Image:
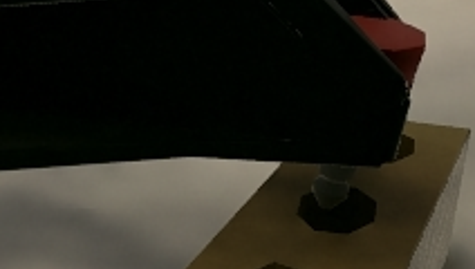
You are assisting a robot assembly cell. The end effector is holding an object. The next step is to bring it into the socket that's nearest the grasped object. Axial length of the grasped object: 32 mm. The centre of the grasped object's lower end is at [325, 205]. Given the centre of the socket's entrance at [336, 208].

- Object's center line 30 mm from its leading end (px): [374, 41]
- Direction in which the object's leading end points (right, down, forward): [-0.02, 0.77, 0.64]
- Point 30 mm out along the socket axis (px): [333, 42]

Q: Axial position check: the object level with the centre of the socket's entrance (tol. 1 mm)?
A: Yes
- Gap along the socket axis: 1 mm
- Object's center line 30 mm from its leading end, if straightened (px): [320, 39]
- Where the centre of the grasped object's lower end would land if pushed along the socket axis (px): [325, 209]

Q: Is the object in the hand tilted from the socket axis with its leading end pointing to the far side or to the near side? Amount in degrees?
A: Far side, 2 degrees

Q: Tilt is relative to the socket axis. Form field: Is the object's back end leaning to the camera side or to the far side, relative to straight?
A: The back end leans 2° to the camera side.

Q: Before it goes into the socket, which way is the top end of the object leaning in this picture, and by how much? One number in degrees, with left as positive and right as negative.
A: -13°

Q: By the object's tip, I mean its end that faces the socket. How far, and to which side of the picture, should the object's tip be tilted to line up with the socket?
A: 13° to the right
